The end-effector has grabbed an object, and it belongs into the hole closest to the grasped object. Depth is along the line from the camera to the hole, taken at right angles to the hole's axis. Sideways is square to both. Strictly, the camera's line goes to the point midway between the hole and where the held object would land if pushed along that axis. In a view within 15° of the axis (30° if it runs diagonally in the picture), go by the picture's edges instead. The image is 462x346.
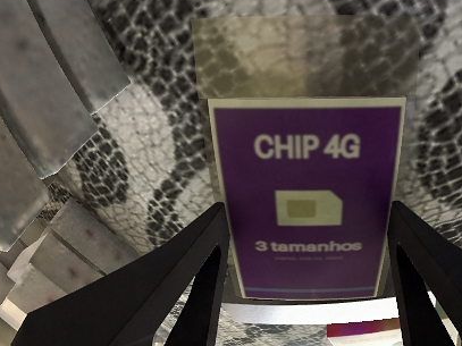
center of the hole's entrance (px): [310, 297]
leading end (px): [309, 298]
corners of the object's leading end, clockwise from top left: [240, 294], [378, 293], [379, 296], [239, 297]
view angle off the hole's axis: 31°
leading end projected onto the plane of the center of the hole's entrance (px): [316, 312]

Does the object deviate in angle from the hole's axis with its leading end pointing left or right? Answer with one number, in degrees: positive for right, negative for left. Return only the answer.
-14

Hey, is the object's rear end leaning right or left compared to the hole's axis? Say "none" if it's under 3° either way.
right

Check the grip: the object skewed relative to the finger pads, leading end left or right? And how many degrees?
0°

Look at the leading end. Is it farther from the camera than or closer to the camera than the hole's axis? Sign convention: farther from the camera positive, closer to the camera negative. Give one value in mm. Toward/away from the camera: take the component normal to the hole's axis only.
-9

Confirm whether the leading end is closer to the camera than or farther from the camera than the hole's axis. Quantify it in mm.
9 mm closer

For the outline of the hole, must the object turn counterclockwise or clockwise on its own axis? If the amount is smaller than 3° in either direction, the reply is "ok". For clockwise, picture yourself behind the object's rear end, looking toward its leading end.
clockwise
